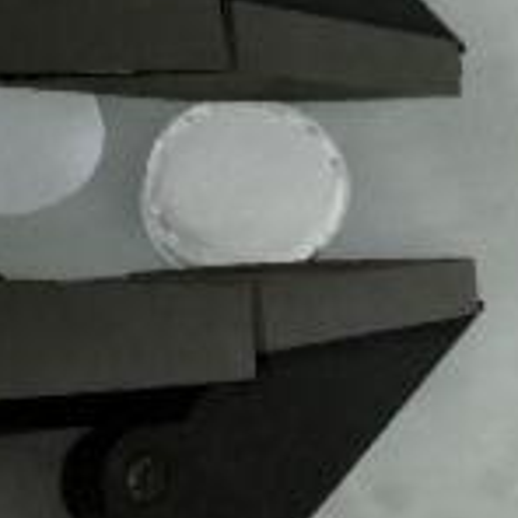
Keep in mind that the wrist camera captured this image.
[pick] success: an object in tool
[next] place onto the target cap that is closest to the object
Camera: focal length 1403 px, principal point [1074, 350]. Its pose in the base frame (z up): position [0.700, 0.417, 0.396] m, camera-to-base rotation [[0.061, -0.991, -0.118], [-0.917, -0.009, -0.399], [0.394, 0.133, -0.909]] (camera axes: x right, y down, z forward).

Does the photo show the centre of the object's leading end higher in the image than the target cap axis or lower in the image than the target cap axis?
Higher

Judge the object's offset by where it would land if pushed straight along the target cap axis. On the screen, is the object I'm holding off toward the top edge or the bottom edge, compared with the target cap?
top

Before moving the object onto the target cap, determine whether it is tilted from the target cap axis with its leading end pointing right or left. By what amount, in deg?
Hard to tell from this view: probably between 13 degrees left and 17 degrees right. A closer look or another angle would help.

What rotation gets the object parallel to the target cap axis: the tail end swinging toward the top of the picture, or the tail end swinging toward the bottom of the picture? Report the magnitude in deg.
Can't tell exactly from this view: somewhere between 20 degrees up and 12 degrees down. I'd look again from closer, or from another side.

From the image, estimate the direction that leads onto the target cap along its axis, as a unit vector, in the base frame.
[0.00, 0.00, -1.00]

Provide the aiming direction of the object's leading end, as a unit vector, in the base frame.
[0.00, 0.06, -1.00]

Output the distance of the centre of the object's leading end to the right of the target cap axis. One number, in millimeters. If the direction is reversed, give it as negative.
2

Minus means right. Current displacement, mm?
-2 mm

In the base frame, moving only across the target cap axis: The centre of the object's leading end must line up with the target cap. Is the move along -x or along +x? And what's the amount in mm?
-x, 3 mm

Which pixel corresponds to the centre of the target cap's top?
[238, 206]

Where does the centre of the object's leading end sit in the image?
[252, 184]

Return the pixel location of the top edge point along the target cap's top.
[230, 121]

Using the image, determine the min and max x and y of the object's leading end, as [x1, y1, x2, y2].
[149, 96, 349, 270]

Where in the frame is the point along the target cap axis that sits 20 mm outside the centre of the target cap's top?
[209, 214]

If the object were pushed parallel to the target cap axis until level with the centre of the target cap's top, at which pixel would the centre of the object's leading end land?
[259, 182]
